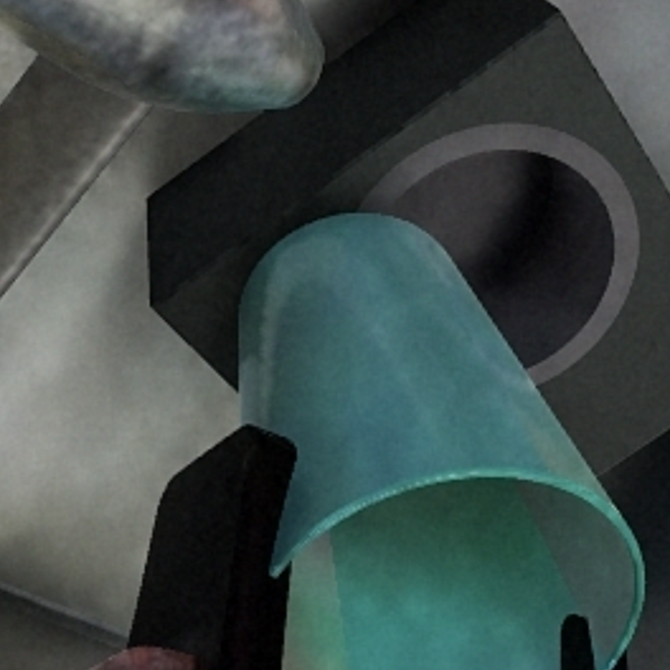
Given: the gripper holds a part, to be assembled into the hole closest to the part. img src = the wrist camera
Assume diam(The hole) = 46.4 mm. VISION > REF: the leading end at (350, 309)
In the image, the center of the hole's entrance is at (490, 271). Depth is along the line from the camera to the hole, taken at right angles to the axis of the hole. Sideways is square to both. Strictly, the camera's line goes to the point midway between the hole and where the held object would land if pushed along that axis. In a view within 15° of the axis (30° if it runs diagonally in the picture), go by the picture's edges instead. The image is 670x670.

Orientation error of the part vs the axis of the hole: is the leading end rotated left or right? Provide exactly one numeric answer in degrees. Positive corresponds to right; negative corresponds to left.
1.1
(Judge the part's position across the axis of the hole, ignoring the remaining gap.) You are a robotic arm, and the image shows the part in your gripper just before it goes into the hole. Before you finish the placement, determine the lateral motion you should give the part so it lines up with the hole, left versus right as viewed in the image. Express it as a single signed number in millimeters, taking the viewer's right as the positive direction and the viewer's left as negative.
+24.5 mm
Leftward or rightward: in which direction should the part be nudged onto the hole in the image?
Rightward
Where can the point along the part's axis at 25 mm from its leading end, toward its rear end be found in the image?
(381, 402)
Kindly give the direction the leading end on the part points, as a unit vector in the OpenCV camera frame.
[-0.19, -0.44, 0.88]
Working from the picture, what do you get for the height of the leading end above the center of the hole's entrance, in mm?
0.5
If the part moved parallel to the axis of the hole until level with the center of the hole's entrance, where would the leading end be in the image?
(350, 308)
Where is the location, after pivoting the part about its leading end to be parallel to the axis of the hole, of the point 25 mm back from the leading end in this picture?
(383, 400)
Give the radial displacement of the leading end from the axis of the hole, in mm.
25.2
